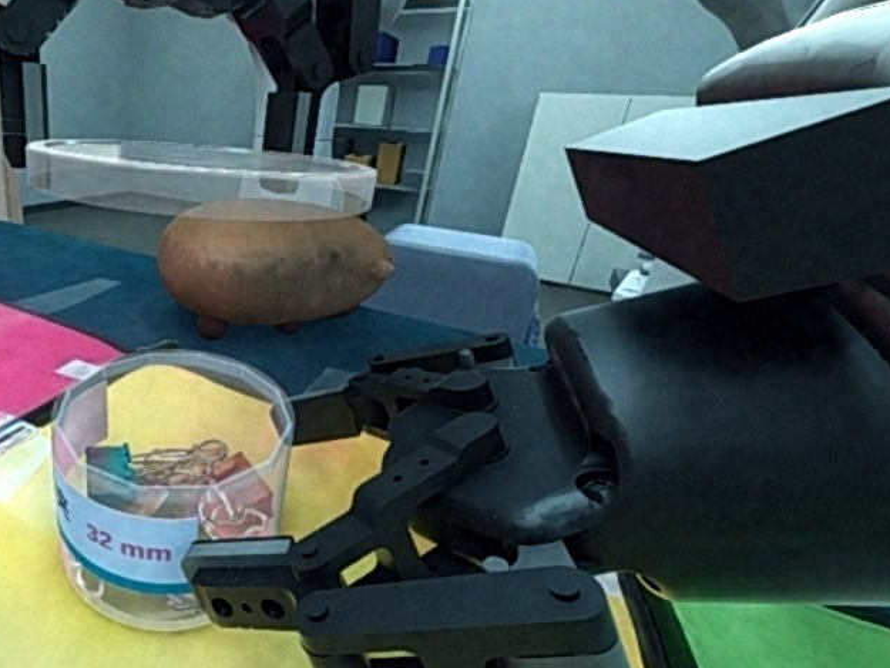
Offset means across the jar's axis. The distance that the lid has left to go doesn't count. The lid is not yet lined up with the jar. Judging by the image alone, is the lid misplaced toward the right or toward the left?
Toward the right
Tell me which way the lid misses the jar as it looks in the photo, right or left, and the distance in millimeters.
Right, 5.9 millimeters
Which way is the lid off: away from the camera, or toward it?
toward
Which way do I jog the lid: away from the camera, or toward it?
away
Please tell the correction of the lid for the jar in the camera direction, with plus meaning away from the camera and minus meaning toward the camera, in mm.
+14.8 mm
